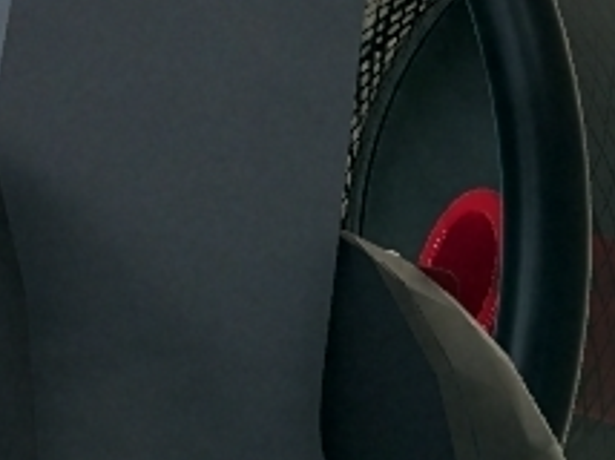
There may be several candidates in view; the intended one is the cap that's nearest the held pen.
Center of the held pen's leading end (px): (452, 291)
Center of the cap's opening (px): (456, 276)
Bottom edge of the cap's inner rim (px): (435, 342)
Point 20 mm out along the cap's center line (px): (254, 204)
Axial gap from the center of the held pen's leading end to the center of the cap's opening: 3.5 mm
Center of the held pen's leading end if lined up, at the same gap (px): (421, 264)
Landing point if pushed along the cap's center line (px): (489, 304)
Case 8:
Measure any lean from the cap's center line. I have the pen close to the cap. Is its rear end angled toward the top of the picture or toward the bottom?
Bottom
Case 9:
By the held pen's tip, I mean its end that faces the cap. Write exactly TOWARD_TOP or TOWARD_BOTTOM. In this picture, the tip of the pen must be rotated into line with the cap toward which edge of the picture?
TOWARD_BOTTOM
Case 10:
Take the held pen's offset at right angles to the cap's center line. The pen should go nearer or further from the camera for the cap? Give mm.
Further, 7.3 mm.
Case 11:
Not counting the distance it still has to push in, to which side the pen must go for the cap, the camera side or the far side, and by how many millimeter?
To the far side, 7.3 mm.
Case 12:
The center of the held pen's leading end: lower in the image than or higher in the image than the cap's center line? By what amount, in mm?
1.3 mm lower
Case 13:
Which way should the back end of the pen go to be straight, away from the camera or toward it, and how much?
Away from the camera, 18 degrees.
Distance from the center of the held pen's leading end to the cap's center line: 7.4 mm
